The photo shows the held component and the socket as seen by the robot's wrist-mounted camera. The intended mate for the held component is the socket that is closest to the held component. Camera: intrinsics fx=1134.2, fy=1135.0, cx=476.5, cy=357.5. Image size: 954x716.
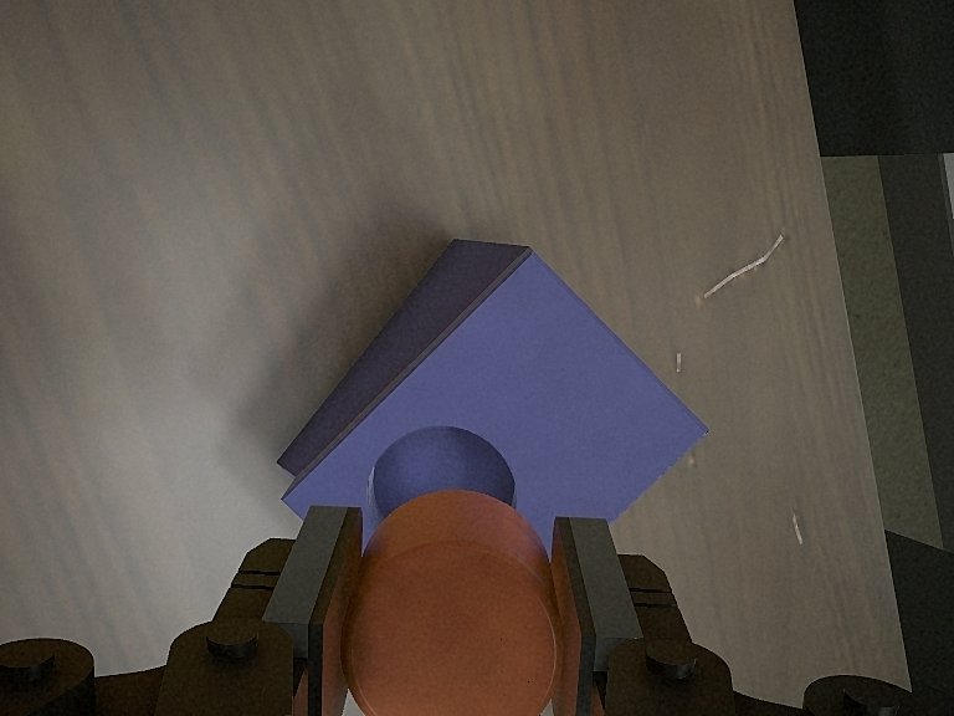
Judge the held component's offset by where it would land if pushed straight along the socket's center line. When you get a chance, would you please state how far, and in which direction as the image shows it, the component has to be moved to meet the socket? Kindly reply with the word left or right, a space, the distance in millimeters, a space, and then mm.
left 5.2 mm
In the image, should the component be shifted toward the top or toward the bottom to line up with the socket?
Toward the bottom
